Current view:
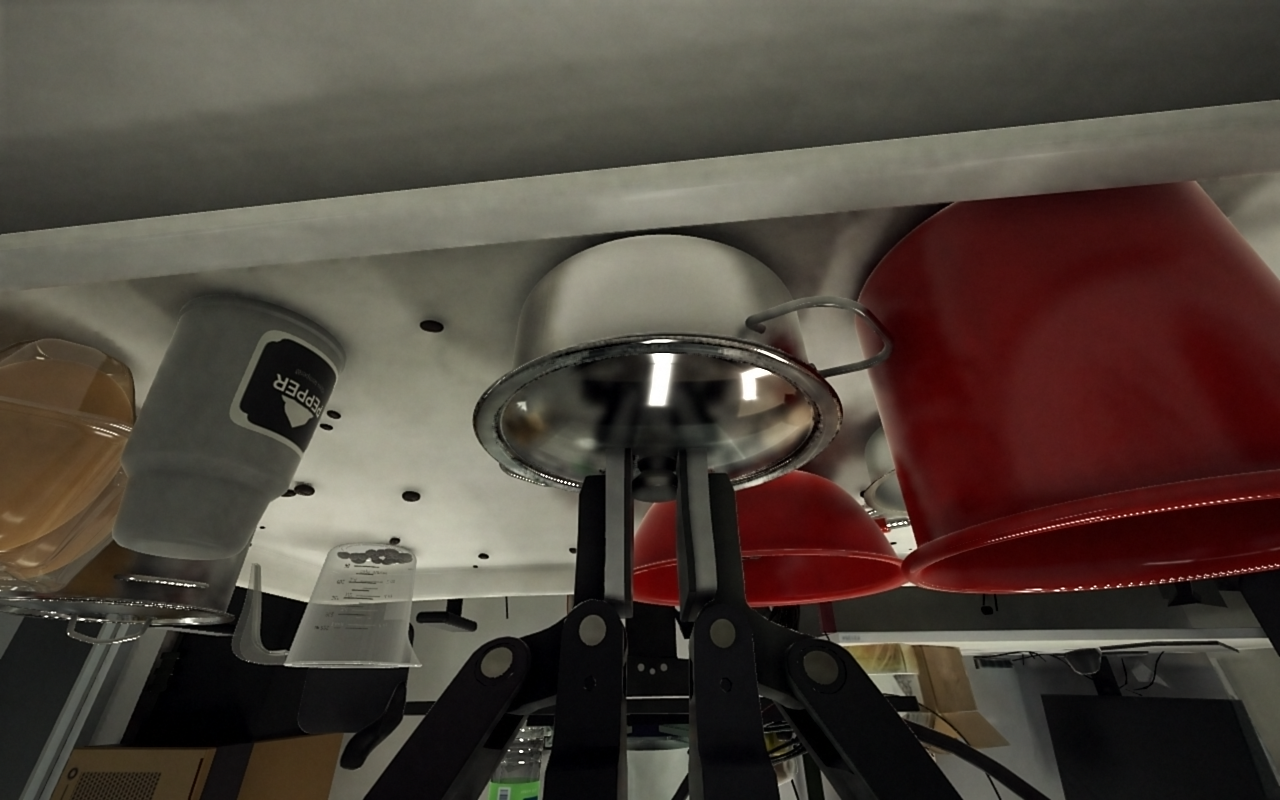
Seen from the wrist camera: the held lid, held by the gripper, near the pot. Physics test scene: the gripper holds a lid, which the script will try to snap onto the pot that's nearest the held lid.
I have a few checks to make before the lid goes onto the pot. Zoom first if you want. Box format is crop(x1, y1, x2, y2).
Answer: crop(320, 0, 1010, 690)
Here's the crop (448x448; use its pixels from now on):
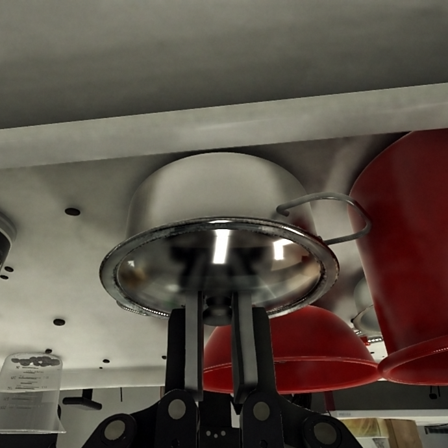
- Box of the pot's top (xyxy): [108, 216, 335, 319]
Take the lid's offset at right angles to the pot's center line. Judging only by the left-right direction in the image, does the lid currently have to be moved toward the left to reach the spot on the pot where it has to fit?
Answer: No
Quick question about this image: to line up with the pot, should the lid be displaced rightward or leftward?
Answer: It should be displaced rightward.
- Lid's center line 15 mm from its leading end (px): [218, 316]
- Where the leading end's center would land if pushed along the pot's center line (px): [217, 273]
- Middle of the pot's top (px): [220, 283]
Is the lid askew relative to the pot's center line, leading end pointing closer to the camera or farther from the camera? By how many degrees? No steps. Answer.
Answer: Closer, 0.5°
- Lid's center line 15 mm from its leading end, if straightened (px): [218, 316]
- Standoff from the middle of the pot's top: 4.2 mm
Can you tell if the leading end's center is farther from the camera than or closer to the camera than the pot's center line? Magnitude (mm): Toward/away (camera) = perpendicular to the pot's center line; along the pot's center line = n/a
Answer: Closer, 9.5 mm
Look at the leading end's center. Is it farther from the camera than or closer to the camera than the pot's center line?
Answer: Closer
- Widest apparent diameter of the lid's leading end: 208 px
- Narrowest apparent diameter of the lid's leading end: 92 px
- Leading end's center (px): [217, 282]
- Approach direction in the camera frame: [-0.01, -0.87, 0.50]
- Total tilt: 0.5°
